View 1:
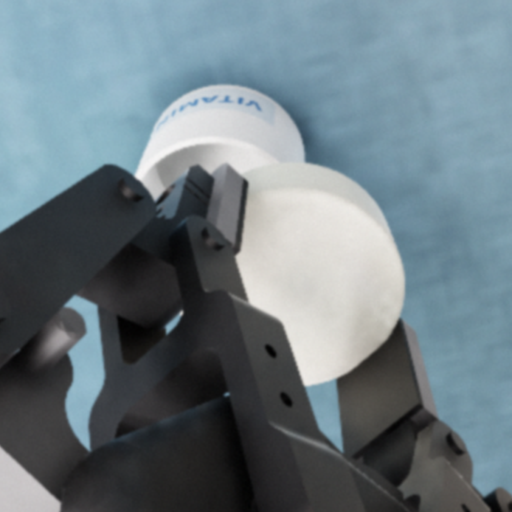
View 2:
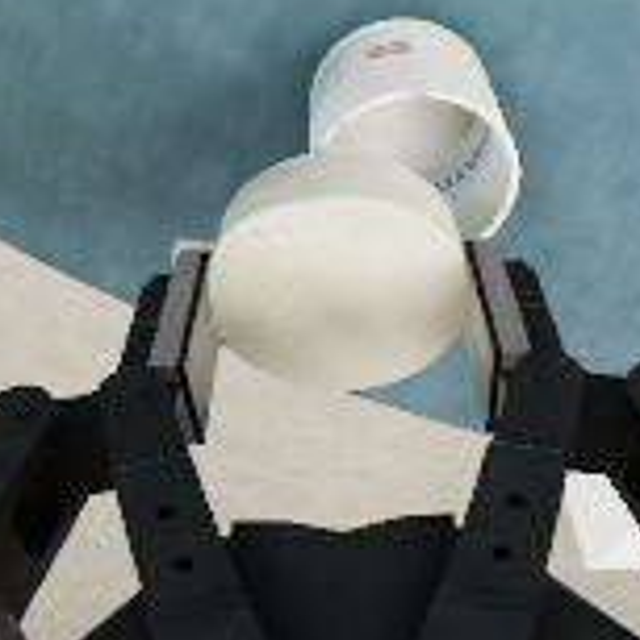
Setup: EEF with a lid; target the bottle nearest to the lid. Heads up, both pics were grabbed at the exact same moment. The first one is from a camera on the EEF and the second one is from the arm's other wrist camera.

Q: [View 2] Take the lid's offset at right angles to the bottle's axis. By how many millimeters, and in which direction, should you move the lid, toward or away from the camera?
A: 9.6 mm toward the camera
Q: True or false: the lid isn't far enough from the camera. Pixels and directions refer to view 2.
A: False
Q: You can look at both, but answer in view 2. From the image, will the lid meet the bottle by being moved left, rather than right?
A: No
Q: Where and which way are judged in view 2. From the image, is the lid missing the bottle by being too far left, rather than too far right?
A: Yes
